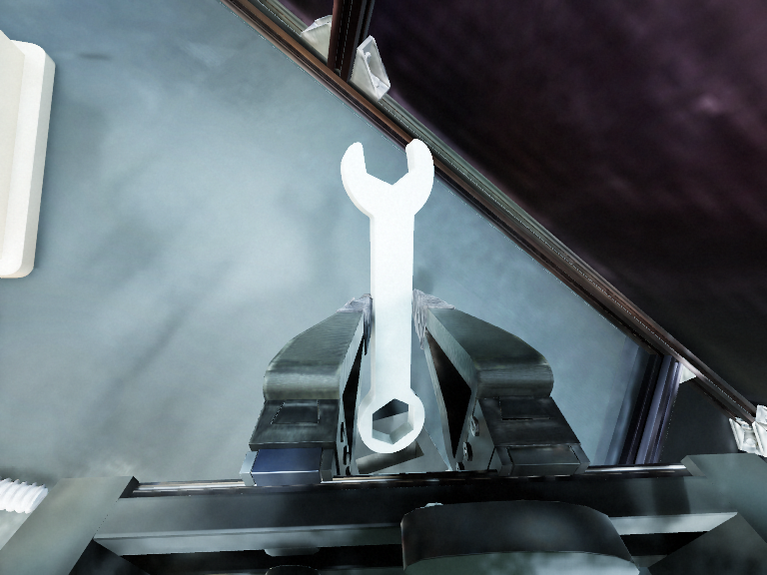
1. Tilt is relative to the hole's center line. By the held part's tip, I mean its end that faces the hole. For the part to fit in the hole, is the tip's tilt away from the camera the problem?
No
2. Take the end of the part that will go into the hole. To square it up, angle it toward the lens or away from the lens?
Away from the lens
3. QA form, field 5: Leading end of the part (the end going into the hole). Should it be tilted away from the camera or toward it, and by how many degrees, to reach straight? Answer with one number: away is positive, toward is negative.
11.0°
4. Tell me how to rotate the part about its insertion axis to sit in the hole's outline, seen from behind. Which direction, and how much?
Counterclockwise, 2.1 degrees
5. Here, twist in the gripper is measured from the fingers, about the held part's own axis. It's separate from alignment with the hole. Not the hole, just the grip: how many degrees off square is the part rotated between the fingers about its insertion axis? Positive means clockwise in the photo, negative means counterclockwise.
-15.9°
